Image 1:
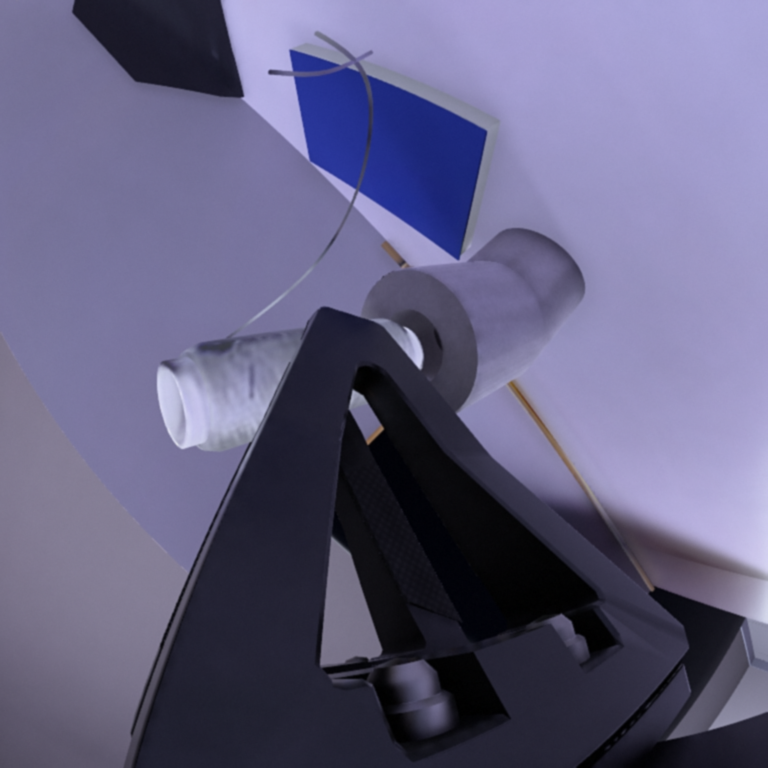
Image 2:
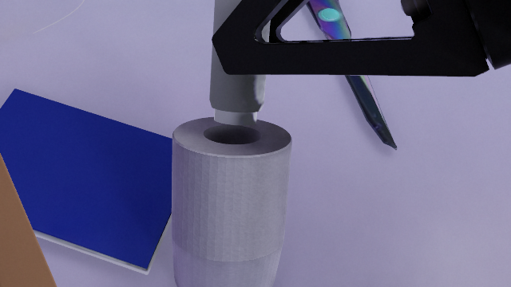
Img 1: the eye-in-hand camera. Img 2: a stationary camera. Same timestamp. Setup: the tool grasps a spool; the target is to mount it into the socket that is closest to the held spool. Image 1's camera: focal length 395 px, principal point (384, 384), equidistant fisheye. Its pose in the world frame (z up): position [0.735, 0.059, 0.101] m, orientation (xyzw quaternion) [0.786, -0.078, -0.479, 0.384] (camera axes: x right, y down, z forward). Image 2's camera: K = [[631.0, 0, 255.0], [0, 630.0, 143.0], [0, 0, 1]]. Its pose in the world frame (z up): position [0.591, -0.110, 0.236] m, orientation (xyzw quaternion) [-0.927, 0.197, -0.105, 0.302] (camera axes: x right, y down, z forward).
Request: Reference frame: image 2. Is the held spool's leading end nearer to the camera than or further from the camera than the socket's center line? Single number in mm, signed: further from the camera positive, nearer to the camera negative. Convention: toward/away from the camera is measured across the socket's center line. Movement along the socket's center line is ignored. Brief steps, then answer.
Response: Image 2: leading end at (235, 121), socket at (232, 134)
Image 1: leading end at (400, 354), socket at (411, 347)
Let g be the gap along the axis, d the offset away from image 2's camera, and s the offset to the right in image 2
s ≈ 0.7 mm
In image 2 it looks 4.4 mm out along the axis: 0.94 g + 0.33 d = 4.4
In image 1 it looks 3.2 mm out along the axis: 0.69 g - 0.5 d - 0.52 s = 3.2
Solving: g = 4.8 mm, d = -0.5 mm
Answer: -0.5

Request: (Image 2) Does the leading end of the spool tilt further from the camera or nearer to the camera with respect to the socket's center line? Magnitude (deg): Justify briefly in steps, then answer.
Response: Leading end at (235, 121)
10 mm back along its center line: (237, 92)
If it were straight, that would be at (236, 93)
The difference has a component of 1.0 px further from the camera
At about 0.8 px/mm, that's 1.0 / 0.8 = 1.2 mm
Its back end leans asin(1.2 / 10) = 7° that way, so its leading end points nearer to the camera
Answer: nearer, 7 deg

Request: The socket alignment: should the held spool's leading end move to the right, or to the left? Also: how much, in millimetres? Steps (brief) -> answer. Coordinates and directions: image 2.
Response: Leading end at (235, 121), socket at (232, 134)
Gap along the axis ≈ 4.8 mm
Pushed straight in, it lands at (234, 134)
Its miss has a component of 1.9 px to the right
Scale that way ≈ 2.91 px/mm
Offset = 1.9 / 2.91 = 0.7 mm
Answer: left, 0.7 mm

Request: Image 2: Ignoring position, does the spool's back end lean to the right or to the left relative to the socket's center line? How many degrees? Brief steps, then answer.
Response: Leading end at (235, 121)
10 mm back along its center line: (237, 92)
If it were straight, that would be at (236, 93)
The difference has a component of 0.6 px to the right
At about 2.97 px/mm, that's 0.6 / 2.97 = 0.2 mm
Its back end leans asin(0.2 / 10) = 1° that way, so its leading end points to the left
Answer: right, 1 deg

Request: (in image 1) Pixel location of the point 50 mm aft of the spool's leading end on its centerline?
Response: (213, 396)

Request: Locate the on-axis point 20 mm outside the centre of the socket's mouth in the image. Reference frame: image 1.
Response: (353, 367)

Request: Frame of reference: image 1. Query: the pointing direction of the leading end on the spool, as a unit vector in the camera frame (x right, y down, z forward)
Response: [0.66, -0.19, 0.73]

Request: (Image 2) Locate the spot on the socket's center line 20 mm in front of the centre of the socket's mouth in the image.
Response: (235, 77)

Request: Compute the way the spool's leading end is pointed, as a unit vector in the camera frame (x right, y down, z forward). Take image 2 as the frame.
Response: [-0.07, 0.97, 0.22]

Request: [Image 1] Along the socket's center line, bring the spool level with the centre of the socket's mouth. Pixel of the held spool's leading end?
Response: (412, 350)
